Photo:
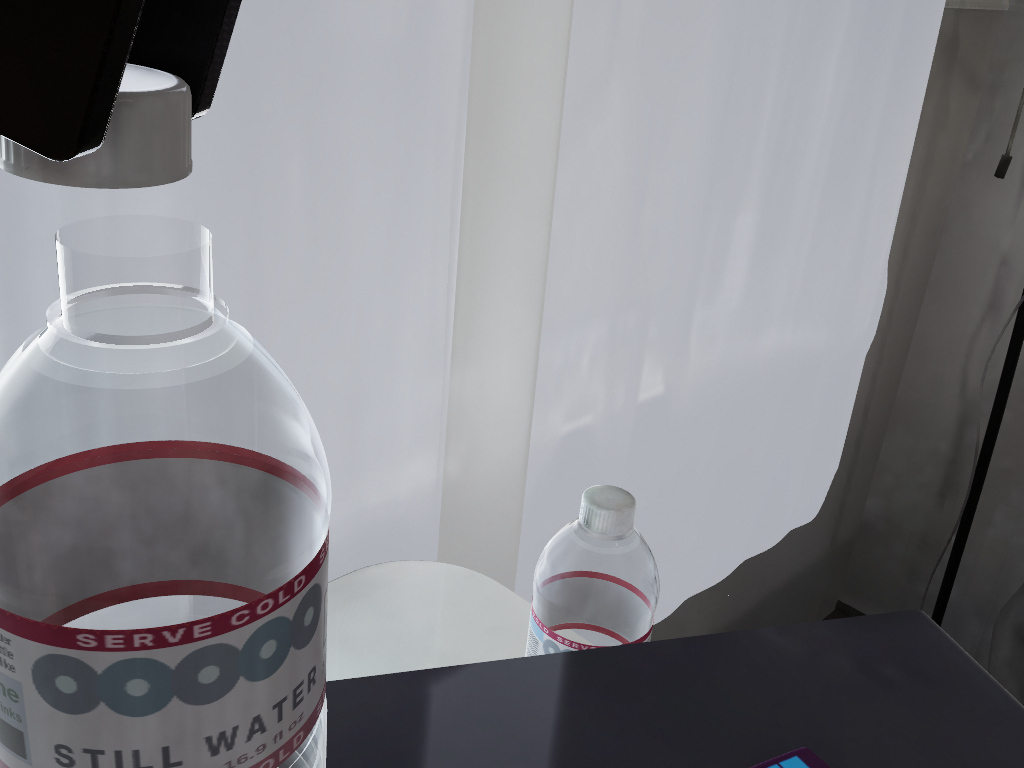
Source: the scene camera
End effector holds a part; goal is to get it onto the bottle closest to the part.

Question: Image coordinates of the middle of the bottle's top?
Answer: (139, 308)

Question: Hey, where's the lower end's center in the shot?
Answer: (96, 162)

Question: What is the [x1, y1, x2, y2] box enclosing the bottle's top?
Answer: [45, 279, 228, 341]

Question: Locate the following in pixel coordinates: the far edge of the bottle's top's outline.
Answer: (136, 279)

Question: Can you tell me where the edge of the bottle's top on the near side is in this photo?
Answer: (142, 341)

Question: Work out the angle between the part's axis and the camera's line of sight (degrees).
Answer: 75

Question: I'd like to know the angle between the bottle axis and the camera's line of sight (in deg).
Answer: 69

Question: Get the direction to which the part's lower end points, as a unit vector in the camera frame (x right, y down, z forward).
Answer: [-0.14, 0.90, 0.42]

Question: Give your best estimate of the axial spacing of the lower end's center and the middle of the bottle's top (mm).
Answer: 25.8

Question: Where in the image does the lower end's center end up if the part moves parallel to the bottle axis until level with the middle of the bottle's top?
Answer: (106, 323)

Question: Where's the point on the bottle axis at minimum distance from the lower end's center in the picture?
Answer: (131, 153)

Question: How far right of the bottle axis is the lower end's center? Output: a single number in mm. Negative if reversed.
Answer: -5.1

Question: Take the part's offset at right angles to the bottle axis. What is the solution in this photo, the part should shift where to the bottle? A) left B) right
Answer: B

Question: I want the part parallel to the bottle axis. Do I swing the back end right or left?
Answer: left

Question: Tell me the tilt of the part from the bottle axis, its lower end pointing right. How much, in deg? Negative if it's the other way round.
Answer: -2

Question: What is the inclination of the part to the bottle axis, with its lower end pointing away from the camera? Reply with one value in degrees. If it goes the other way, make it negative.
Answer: 1

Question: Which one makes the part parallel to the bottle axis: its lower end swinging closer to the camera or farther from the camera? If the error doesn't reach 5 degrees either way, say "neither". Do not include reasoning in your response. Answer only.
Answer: neither

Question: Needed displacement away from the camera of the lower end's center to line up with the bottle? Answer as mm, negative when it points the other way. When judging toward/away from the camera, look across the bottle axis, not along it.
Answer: 6.3

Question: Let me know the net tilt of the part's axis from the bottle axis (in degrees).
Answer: 2
